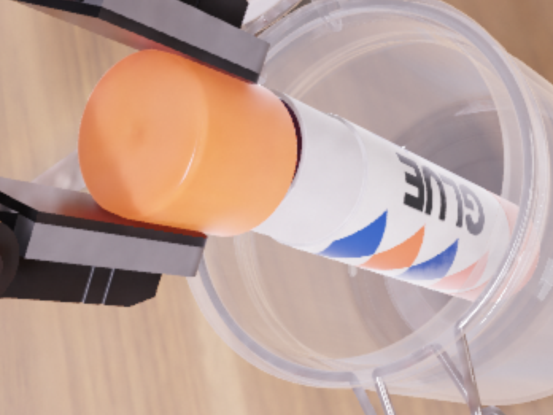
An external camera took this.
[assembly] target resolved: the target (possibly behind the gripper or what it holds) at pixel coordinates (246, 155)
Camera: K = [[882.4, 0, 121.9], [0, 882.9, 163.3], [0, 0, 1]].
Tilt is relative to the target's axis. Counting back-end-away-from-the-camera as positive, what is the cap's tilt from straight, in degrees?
-4.7 degrees

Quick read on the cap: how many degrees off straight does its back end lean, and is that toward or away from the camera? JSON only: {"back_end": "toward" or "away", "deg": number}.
{"back_end": "toward", "deg": 4.7}

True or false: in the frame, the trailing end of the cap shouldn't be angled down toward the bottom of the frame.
True

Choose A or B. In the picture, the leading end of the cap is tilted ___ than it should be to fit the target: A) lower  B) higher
B
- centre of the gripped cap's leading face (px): (229, 158)
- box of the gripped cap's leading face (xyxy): [169, 82, 297, 236]
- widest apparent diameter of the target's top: 142 px
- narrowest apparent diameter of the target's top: 107 px
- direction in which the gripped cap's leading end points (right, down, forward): [0.68, 0.16, 0.72]
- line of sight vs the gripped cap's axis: 37.6°
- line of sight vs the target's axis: 41.2°
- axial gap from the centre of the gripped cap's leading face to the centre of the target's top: 3.9 mm
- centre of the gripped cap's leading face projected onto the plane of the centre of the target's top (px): (243, 163)
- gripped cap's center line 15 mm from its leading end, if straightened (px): (171, 135)
